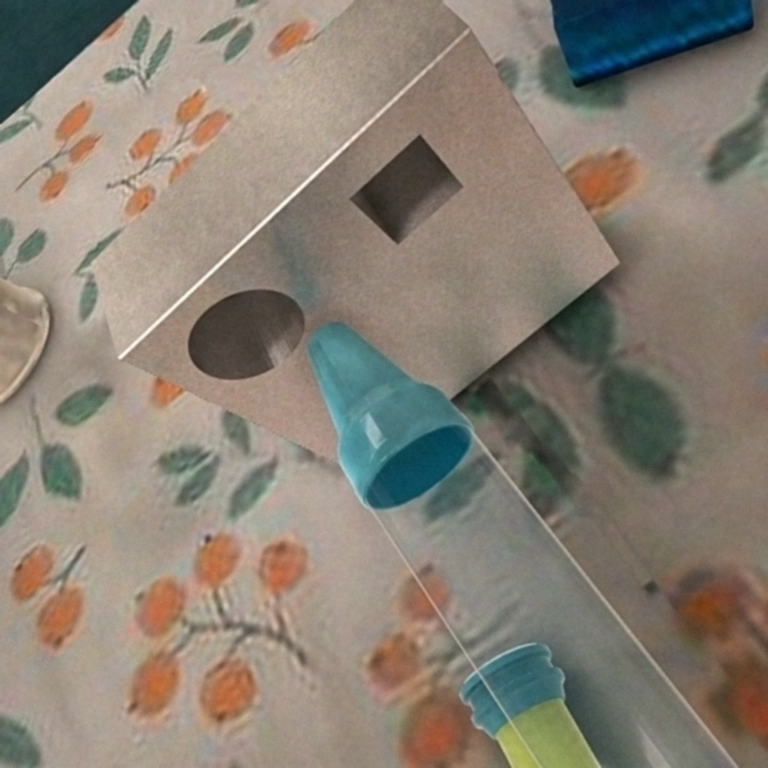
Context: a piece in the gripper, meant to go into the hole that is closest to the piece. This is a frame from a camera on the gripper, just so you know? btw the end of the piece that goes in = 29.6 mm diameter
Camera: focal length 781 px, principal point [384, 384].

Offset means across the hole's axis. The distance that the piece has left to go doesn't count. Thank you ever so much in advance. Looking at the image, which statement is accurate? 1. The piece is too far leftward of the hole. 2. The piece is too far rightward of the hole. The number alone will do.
2
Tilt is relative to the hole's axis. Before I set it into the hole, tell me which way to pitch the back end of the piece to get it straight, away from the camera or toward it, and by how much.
Toward the camera by 6.0°
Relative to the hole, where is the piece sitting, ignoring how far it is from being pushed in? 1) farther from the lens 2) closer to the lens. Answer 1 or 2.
1
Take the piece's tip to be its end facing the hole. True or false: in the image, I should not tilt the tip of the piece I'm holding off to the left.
True
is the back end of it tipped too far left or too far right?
right
